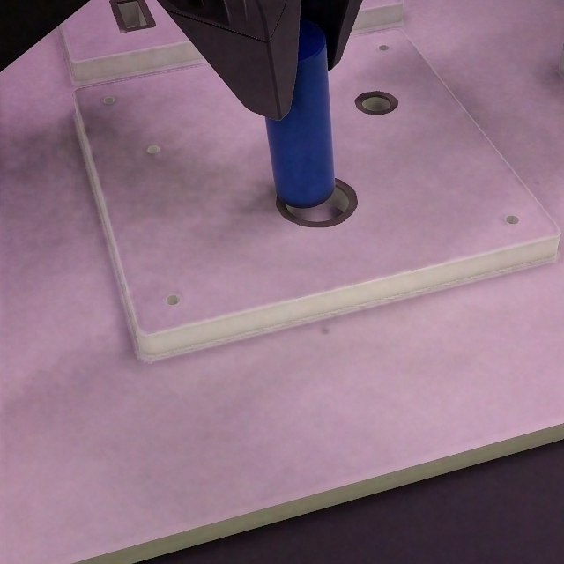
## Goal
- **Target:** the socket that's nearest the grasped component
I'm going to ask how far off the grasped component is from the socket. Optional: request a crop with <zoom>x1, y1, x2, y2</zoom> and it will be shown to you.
<zoom>180, 40, 410, 270</zoom>
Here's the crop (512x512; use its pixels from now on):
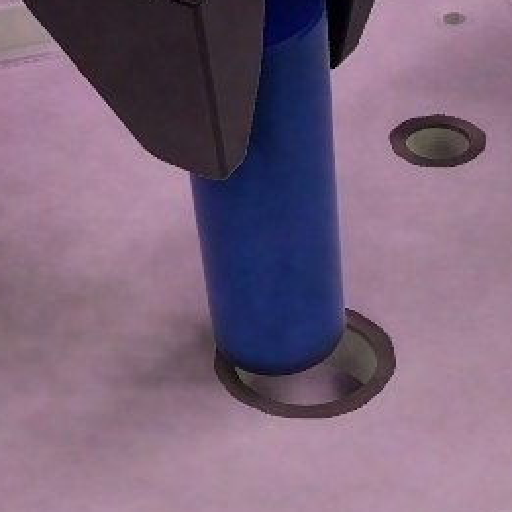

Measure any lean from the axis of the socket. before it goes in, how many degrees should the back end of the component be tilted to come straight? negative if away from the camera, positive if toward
-10°

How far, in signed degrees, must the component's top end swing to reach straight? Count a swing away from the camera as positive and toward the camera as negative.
+10°

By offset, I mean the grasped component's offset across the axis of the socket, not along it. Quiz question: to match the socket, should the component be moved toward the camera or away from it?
Toward it

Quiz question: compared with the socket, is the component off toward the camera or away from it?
Away from it

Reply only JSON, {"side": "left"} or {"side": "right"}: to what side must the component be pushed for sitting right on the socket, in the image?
{"side": "right"}

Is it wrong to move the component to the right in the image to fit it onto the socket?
No
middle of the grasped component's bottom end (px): [279, 326]
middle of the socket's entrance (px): [305, 358]
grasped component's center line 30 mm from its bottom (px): [258, 144]
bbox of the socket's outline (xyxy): [235, 313, 376, 405]
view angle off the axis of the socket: 50°
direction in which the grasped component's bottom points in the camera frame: [0.09, 0.58, 0.81]
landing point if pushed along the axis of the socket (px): [279, 347]
